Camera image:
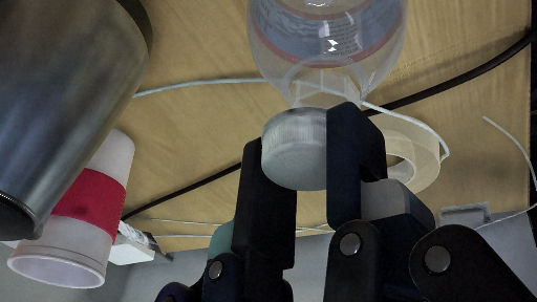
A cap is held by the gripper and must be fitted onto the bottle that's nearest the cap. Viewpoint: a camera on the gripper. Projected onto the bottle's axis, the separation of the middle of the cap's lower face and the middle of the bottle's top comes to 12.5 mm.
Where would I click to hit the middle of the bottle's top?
x=324, y=113
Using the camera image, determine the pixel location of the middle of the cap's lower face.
x=307, y=136
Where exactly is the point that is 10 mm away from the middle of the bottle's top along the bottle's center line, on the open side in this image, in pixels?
x=324, y=137
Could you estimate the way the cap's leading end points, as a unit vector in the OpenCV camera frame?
[0.07, -0.82, 0.56]
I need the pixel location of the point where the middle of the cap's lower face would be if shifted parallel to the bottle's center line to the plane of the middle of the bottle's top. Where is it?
x=309, y=106
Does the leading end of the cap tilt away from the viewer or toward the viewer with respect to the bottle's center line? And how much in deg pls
toward, 0.9°
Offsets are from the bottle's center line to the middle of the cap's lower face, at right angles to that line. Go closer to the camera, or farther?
Farther.
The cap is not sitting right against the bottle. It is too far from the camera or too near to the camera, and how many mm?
Too near to the camera, by 3.2 mm.
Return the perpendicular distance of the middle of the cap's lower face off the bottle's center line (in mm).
6.0 mm
